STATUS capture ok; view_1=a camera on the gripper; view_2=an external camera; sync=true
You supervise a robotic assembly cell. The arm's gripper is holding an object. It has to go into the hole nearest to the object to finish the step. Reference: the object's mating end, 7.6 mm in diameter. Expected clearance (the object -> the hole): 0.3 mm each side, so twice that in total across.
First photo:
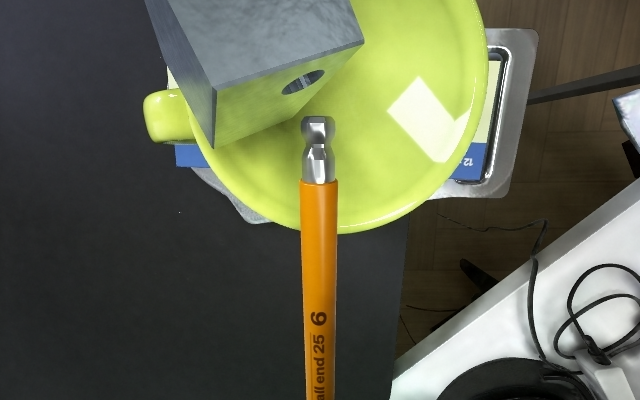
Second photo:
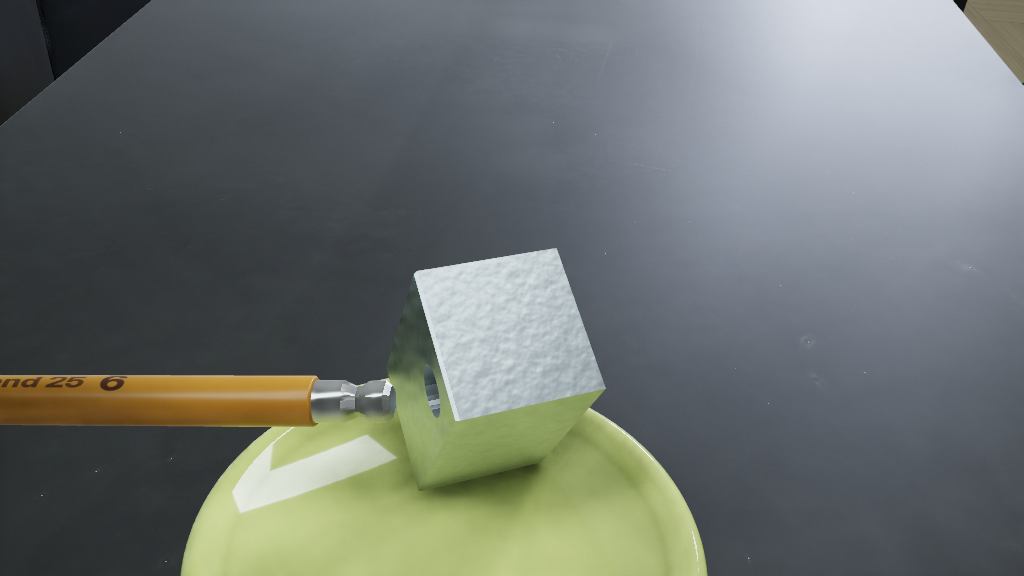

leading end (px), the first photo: (318, 115)
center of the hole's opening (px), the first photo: (302, 82)
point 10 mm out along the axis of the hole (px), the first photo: (327, 137)
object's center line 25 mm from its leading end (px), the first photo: (318, 241)
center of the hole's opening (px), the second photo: (431, 391)
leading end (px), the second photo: (393, 401)
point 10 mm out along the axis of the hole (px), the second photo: (366, 404)
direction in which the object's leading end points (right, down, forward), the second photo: [1.00, 0.00, -0.09]
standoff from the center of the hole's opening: 6 mm
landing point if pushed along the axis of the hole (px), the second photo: (431, 393)
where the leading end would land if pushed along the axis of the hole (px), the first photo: (303, 83)

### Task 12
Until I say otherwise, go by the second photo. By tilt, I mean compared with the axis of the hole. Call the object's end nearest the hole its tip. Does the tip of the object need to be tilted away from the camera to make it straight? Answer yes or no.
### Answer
yes

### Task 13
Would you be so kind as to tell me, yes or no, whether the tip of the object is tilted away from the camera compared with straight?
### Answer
No

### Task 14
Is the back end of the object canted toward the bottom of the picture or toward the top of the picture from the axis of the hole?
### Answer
up

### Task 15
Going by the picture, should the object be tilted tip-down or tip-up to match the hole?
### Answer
tip-up

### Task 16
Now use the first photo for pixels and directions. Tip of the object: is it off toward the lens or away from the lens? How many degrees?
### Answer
Toward the lens, 7.4°

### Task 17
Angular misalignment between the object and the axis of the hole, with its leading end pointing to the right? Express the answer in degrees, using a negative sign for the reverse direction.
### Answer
25.0

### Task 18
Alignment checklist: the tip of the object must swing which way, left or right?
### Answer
left

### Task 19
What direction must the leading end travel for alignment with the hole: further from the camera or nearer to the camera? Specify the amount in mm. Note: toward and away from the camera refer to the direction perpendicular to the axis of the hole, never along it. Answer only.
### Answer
1 mm nearer
